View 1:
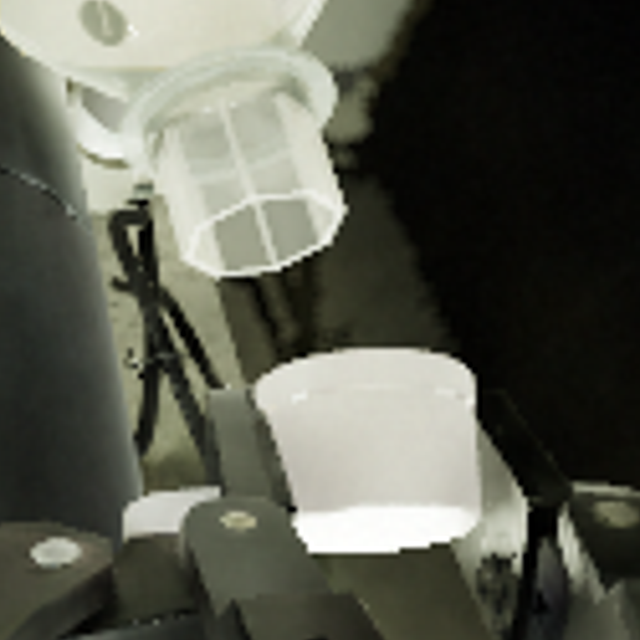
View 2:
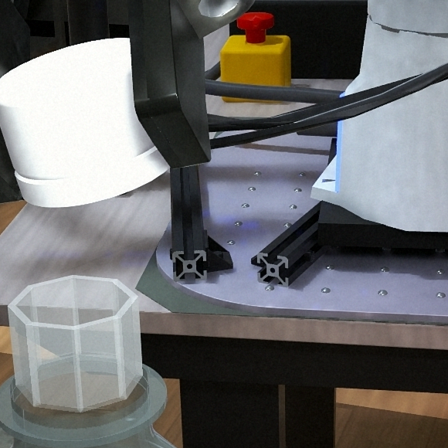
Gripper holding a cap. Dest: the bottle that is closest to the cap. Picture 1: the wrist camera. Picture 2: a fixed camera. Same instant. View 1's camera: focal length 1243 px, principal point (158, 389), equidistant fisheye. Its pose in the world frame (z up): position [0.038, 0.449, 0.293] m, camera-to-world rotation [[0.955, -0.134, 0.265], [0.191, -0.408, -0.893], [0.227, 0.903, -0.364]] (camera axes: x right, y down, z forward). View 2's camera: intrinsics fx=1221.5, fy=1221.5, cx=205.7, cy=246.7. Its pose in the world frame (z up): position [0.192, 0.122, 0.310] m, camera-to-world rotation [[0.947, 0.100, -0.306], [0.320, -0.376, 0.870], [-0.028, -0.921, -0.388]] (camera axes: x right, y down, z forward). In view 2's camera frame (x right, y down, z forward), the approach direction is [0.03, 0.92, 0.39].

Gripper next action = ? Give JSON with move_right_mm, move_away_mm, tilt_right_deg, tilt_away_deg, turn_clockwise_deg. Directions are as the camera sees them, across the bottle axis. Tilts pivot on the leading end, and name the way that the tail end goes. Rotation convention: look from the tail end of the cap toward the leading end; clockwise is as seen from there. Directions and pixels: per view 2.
{"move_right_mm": -6.8, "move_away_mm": 0.9, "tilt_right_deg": 13, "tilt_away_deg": 1, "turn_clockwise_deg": 0}
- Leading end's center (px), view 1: (363, 385)
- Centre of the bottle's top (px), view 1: (264, 235)
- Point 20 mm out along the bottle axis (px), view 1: (303, 363)
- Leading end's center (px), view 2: (101, 171)
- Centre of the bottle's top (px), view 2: (73, 301)
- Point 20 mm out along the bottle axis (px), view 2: (65, 199)
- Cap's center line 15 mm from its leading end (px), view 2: (76, 91)
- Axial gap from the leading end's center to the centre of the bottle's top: 25.2 mm
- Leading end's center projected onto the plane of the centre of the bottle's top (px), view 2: (110, 300)
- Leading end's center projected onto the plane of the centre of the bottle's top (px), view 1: (311, 224)
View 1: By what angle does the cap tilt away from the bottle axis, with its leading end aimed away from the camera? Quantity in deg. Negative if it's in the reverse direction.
-0.6
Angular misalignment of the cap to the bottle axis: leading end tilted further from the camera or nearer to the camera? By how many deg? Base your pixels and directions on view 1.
Nearer, 0.6 degrees
